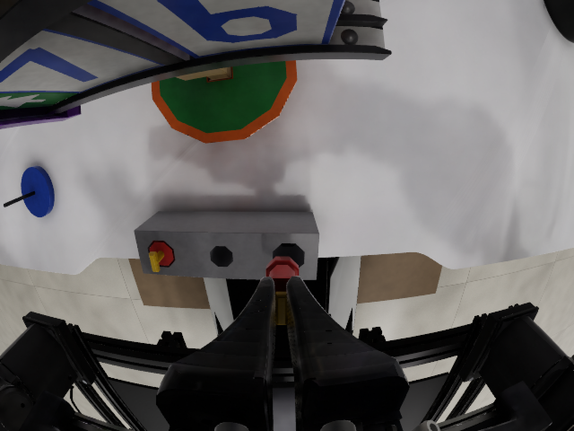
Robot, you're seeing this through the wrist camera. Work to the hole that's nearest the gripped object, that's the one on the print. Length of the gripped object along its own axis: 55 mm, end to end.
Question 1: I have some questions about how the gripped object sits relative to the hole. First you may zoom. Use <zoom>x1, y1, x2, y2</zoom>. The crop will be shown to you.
<zoom>200, 230, 360, 390</zoom>
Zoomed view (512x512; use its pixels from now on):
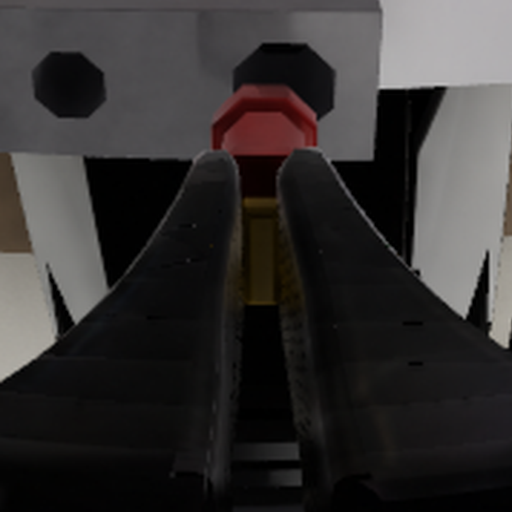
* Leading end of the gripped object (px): (264, 132)
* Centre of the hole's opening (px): (283, 89)
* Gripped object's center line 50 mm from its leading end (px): (262, 245)
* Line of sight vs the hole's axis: 28 deg
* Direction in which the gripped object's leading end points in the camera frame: [-0.01, -0.11, 0.99]
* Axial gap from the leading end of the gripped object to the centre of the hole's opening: 21 mm
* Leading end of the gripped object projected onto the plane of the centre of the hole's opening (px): (265, 81)
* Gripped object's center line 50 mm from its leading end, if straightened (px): (262, 313)
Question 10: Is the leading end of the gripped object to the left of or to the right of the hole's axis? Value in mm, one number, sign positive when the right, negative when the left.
-4
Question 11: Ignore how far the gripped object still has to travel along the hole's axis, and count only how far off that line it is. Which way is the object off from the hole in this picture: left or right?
left
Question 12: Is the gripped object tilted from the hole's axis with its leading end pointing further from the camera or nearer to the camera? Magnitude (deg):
Further, 13 deg
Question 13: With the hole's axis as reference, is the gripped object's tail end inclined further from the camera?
No
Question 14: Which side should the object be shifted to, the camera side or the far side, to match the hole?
The far side, 2 mm.
